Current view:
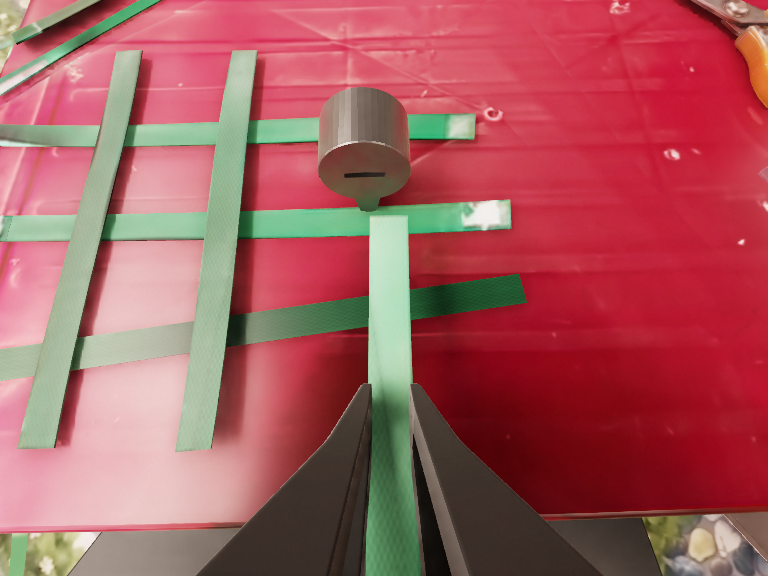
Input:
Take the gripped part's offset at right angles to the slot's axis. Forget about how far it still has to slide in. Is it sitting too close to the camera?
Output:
Yes
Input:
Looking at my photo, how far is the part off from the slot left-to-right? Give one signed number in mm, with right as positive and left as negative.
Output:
+9.9 mm
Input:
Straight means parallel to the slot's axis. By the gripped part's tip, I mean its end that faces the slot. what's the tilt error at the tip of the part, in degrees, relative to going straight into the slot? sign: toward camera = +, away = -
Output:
-4.9°
